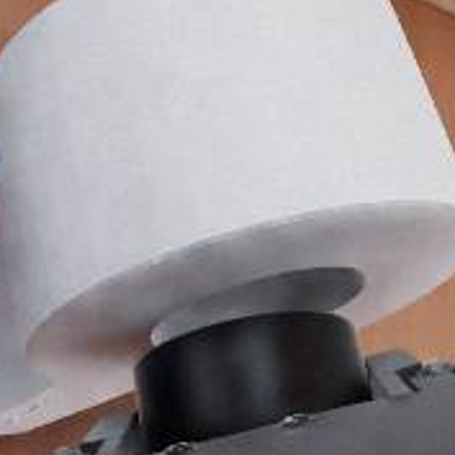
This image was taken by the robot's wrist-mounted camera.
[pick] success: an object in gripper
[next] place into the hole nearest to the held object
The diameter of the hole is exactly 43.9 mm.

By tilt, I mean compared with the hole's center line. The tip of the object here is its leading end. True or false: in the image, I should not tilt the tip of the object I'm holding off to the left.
False
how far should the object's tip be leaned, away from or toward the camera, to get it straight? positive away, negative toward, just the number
-4°
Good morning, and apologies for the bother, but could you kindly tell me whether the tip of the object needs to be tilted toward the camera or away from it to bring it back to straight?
Toward
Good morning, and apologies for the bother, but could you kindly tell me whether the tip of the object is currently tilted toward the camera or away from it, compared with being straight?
Away
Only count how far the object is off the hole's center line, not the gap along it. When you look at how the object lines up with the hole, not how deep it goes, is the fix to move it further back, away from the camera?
Yes
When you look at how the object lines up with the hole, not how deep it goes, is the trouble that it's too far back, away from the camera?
No
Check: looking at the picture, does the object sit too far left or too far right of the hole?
Too far left
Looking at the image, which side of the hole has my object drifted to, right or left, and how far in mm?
Left, 5 mm
